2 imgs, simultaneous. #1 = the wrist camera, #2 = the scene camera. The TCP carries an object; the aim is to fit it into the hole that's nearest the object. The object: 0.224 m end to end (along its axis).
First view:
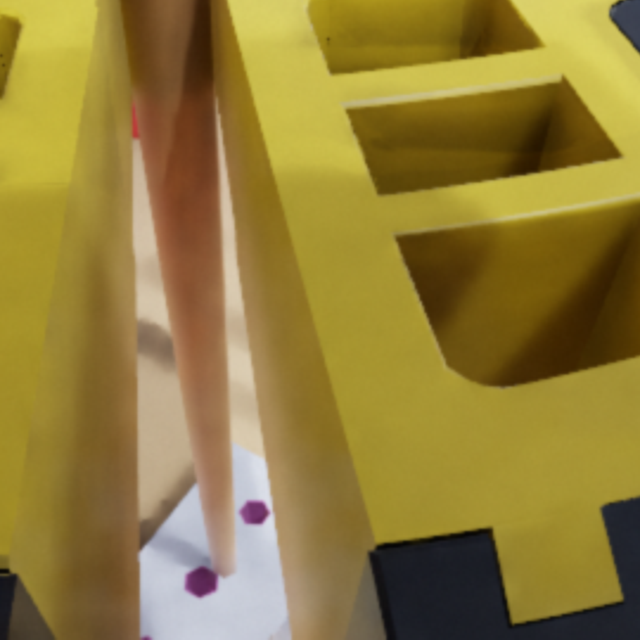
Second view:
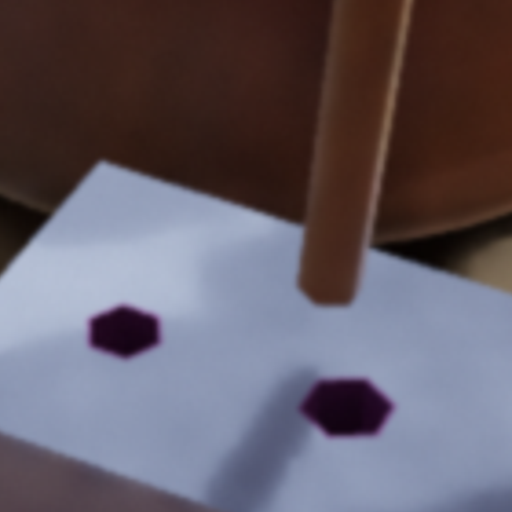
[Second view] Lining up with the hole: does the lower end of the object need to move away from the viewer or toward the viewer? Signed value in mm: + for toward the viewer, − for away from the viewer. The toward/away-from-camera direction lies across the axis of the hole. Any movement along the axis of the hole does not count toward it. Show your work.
The second view: bottom at (329, 287), hole at (347, 407)
The first view: bottom at (224, 567), hole at (201, 582)
Let g be the gap along the axis, d the offset away from the second view's camera, and s the offset to the right in the second view
s ≈ -1.9 mm
In the second view it looks 8.5 mm out along the axis: 0.72 g + 0.69 d + 0.01 s = 8.5
In the first view it looks 4.8 mm across the axis (right is positive): 0.91 d - 0.42 s = 4.8
Solving: g = 7.6 mm, d = 4.4 mm
Answer: +4.4
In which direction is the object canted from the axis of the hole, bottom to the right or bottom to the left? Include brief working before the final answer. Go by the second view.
Bottom at (329, 287)
10 mm back along its center line: (346, 175)
If it were straight, that would be at (335, 178)
The difference has a component of 10.5 px to the right
At about 14.43 px/mm, that's 10.5 / 14.43 = 0.7 mm
Its top leans asin(0.7 / 10) = 4° that way, so its bottom points to the left
Answer: Left
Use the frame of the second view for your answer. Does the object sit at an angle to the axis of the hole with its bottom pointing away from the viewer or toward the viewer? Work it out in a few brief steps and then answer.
Bottom at (329, 287)
10 mm back along its center line: (346, 175)
If it were straight, that would be at (335, 178)
The difference has a component of 4.2 px away from the viewer
At about 8.98 px/mm, that's 4.2 / 8.98 = 0.5 mm
Its top leans asin(0.5 / 10) = 3° that way, so its bottom points toward the viewer
Answer: Toward
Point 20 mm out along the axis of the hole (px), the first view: (193, 552)
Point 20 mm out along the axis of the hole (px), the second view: (362, 193)
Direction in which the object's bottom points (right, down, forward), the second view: [-0.14, 0.76, 0.64]
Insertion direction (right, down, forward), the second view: [-0.07, 0.73, 0.68]
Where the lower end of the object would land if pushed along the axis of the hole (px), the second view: (324, 364)
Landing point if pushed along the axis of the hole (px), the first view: (227, 577)
